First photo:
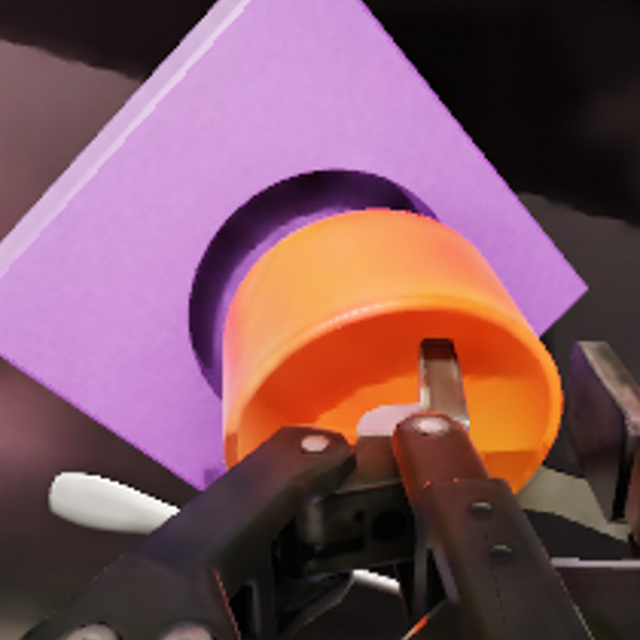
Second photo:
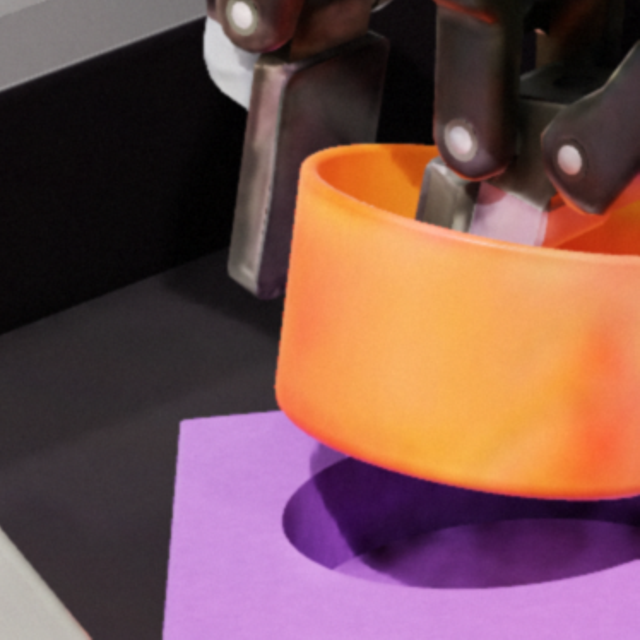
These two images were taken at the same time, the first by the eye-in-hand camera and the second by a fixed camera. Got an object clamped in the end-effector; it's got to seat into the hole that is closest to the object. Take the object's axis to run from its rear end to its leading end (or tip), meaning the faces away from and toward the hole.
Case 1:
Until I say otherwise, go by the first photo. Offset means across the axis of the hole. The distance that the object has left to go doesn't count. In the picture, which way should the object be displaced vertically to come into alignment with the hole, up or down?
Up
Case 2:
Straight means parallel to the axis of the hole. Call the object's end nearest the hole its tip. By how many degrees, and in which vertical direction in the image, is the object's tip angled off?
14° up
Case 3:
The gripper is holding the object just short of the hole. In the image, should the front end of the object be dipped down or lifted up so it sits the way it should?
down
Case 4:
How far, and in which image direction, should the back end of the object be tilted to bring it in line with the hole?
7° to the right
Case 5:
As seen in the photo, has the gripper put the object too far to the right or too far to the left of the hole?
It has put it too far to the right.
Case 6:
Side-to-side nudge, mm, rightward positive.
-4.5 mm
